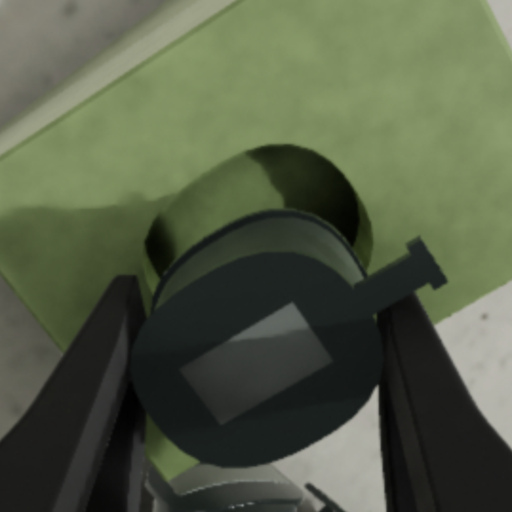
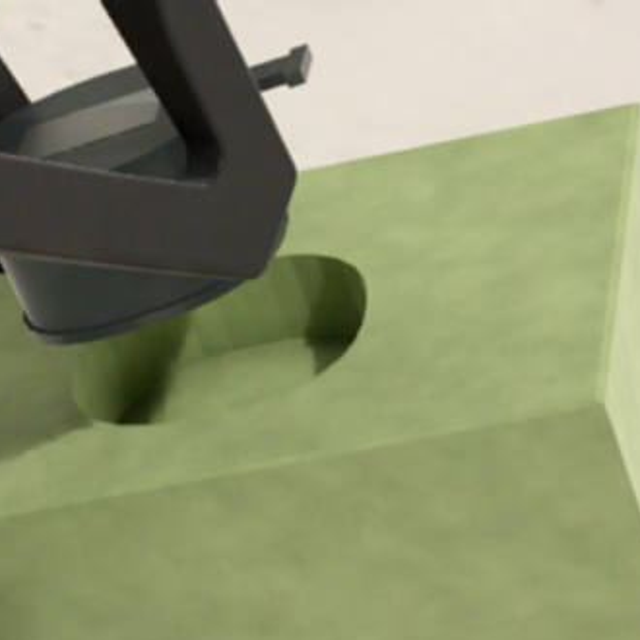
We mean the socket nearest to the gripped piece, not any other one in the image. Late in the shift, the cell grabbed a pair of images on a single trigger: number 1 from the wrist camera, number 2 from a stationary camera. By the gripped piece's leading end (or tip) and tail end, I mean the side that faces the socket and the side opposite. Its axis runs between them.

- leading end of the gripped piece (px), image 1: [261, 308]
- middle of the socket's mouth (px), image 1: [258, 252]
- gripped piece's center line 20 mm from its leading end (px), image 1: [255, 364]
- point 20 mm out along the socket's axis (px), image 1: [271, 300]
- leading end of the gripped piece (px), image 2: [158, 271]
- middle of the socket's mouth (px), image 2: [219, 338]
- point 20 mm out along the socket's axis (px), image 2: [166, 202]
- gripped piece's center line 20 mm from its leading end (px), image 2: [90, 128]
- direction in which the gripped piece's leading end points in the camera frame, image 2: [0.39, 0.82, 0.43]
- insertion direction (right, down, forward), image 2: [0.31, 0.79, 0.53]
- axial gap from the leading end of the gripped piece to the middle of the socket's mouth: 12.9 mm
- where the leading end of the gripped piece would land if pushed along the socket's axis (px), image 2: [192, 358]
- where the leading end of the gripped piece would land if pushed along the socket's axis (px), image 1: [254, 277]

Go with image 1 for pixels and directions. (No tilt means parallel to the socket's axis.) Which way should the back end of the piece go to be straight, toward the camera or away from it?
Away from the camera, by 3°.

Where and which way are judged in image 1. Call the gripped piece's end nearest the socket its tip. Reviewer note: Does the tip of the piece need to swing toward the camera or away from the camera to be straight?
The tip needs to swing 3° toward the camera.

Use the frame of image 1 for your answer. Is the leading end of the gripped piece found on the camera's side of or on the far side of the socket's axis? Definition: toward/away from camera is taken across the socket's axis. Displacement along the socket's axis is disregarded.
far side

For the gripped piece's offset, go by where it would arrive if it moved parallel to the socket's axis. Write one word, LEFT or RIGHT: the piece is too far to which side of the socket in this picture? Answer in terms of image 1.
LEFT

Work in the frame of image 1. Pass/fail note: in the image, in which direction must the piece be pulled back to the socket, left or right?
Right

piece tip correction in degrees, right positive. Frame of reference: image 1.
-7

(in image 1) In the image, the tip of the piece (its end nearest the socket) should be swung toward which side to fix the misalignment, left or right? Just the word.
left

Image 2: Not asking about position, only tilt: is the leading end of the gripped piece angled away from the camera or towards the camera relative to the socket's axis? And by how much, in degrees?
towards, 7°

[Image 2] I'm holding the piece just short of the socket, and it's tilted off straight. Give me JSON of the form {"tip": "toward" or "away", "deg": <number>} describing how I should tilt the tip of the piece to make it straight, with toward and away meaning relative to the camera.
{"tip": "away", "deg": 7}
